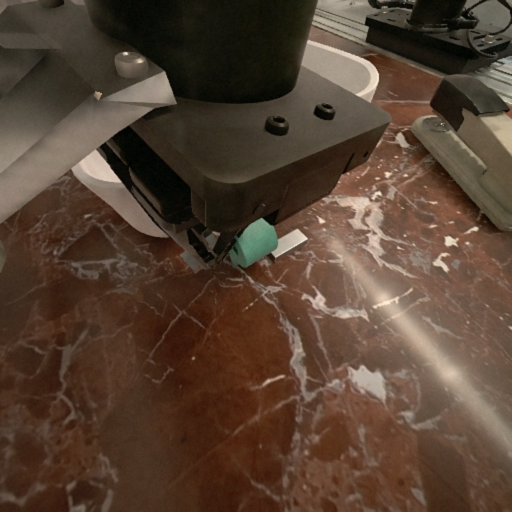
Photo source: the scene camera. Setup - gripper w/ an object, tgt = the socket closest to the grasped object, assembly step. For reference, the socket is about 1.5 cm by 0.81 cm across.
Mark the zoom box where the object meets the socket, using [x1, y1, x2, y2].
[160, 200, 260, 300]
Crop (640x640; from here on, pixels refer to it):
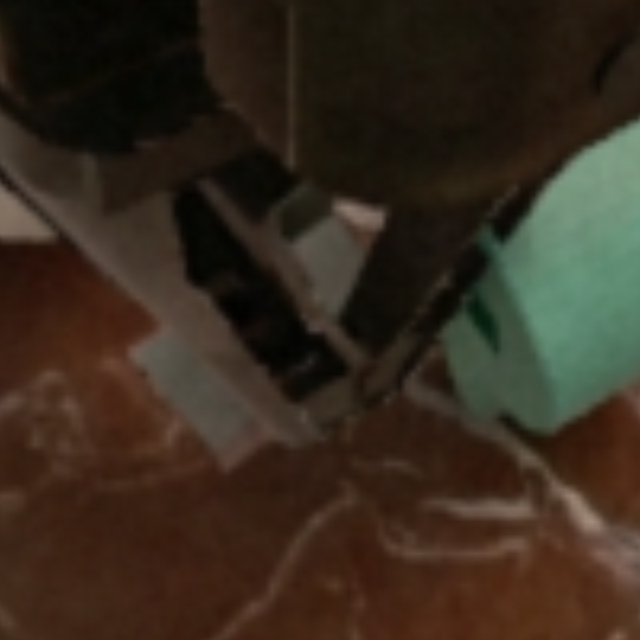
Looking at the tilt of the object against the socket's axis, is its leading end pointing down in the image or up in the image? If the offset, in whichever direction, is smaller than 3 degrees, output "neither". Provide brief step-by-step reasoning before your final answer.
Leading end at x=371, y=270
20 mm back along its center line: x=205, y=393
If it were straight, that would be at x=188, y=370
The difference has a component of 27.9 px down in the image
At about 10.65 px/mm, that's 27.9 / 10.65 = 2.6 mm
Its back end leans asin(2.6 / 20) = 7° that way, so its leading end points up in the image
=> Up
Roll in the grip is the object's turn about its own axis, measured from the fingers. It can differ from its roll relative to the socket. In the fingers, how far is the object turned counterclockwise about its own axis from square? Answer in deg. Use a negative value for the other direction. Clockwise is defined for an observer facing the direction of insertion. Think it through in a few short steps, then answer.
Across its leading end, its midline runs from x=329, y=224 to x=413, y=316
Square in the fingers, that would run from x=330, y=229 to x=413, y=312
So it's rolled about 8° clockwise
=> -8
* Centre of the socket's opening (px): x=457, y=282
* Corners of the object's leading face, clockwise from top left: x=327, y=210, x=413, y=303, x=414, y=328, x=331, y=238
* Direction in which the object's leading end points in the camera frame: [0.73, -0.60, 0.33]
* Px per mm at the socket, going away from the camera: 2.2
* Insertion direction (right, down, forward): [0.82, -0.49, 0.28]
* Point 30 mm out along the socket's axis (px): x=181, y=438
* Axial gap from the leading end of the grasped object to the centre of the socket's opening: 6.2 mm
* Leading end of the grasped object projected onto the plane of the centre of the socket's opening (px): x=425, y=240
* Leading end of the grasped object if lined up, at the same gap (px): x=402, y=313
